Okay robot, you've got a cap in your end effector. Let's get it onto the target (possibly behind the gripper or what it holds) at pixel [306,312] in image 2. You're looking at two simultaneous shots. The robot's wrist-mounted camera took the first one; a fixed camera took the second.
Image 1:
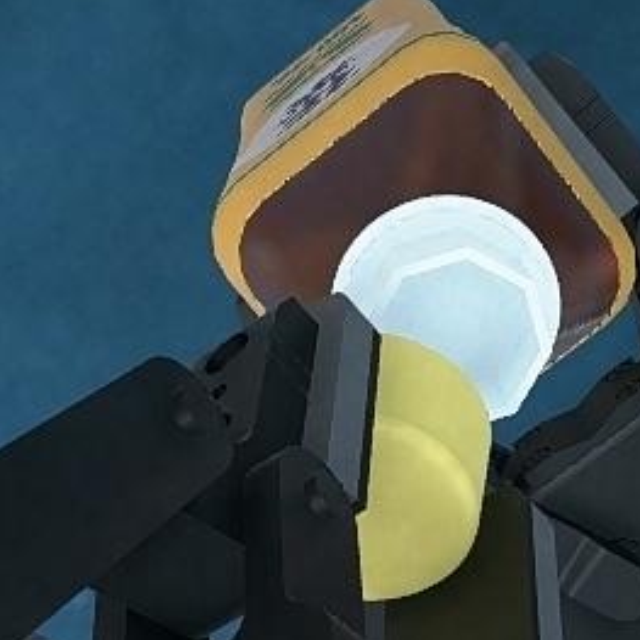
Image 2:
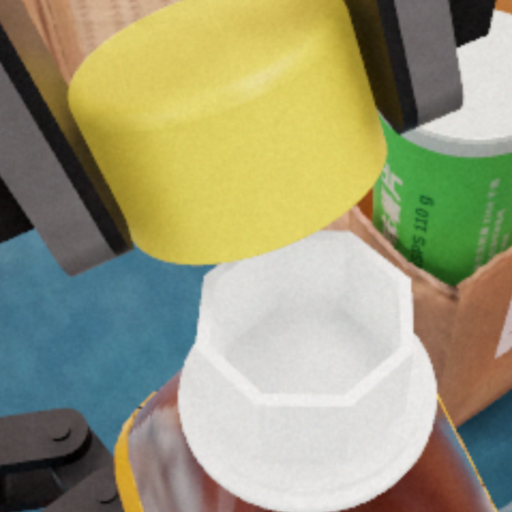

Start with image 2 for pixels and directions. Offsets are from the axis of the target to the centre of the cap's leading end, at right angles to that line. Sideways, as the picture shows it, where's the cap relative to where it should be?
Too far left
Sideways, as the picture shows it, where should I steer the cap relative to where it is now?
Further right
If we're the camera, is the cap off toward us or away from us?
away from us
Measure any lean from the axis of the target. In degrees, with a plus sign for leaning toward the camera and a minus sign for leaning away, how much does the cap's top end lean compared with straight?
-17°
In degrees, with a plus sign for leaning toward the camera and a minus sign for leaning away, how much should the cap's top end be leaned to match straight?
+17°
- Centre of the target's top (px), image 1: (455, 342)
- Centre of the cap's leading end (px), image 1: (372, 428)
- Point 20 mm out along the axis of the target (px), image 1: (470, 386)
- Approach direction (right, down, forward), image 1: [-0.03, -0.32, 0.95]
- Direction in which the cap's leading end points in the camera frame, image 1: [0.15, -0.62, 0.77]
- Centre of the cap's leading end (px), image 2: (255, 181)
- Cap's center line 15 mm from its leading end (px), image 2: (209, 59)
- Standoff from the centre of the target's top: 0.0064 m
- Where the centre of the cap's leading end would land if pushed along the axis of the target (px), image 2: (259, 218)
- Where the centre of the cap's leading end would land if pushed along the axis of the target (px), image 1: (370, 413)
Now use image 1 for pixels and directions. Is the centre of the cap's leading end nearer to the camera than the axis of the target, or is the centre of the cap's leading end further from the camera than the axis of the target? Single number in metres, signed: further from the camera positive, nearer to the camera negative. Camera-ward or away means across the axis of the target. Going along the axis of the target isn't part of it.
0.0069
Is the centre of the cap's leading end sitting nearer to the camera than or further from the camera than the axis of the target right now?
Further
